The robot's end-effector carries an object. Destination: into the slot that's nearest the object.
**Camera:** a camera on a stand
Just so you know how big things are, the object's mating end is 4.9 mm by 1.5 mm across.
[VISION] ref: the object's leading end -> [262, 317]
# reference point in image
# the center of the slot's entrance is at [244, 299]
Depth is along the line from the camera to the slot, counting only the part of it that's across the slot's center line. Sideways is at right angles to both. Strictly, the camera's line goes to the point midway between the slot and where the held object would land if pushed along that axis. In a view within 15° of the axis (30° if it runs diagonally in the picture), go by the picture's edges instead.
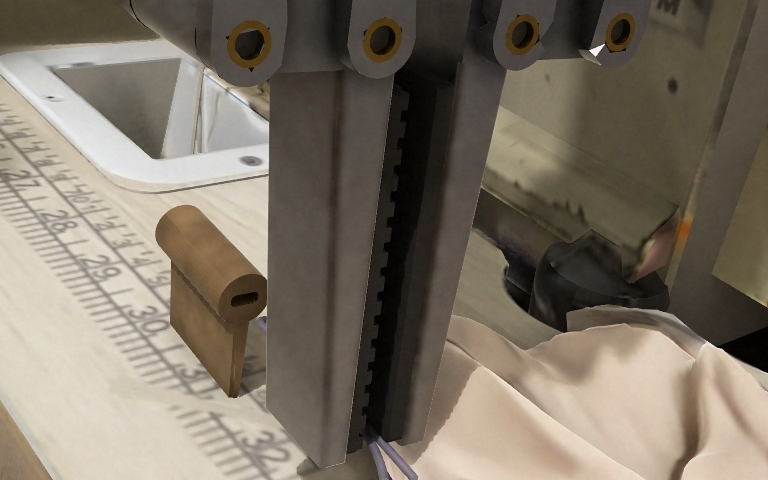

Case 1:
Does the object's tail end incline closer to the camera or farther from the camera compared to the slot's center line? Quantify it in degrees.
1° farther
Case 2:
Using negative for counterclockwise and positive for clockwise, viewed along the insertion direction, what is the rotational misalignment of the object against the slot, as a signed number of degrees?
+8°
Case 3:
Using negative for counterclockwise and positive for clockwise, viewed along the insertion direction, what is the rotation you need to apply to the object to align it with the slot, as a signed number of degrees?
-8°
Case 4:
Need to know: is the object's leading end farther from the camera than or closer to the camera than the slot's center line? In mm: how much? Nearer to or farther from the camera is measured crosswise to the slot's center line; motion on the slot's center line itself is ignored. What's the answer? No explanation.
2 mm farther
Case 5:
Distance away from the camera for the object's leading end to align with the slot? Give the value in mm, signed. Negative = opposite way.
-2
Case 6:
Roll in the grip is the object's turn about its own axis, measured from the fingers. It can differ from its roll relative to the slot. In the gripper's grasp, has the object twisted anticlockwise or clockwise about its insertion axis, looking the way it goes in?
Clockwise
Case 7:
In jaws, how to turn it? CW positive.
-6°
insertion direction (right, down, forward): [-0.55, -0.46, 0.70]
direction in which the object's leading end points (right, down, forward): [-0.55, -0.47, 0.69]
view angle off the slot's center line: 43°
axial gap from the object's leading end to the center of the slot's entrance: 5 mm
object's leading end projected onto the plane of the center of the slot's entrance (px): [250, 303]
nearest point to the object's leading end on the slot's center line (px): [257, 313]
